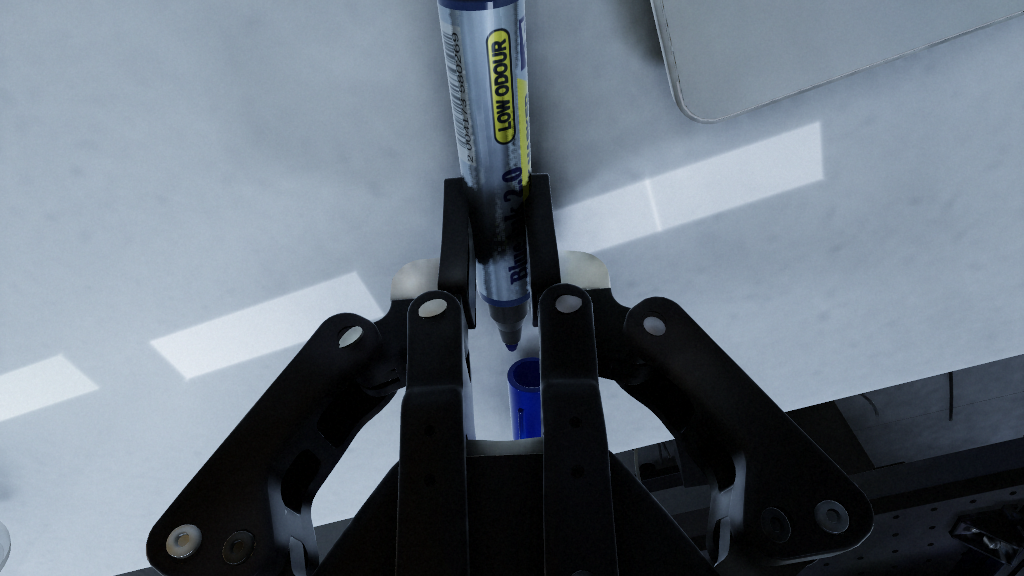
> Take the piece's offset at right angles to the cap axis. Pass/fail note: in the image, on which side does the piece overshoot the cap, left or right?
Left
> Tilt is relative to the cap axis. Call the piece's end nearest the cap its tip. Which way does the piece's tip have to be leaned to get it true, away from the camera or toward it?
Toward
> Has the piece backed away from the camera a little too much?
Yes
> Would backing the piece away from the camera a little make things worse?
Yes
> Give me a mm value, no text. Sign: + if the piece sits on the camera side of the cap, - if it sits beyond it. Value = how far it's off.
-3
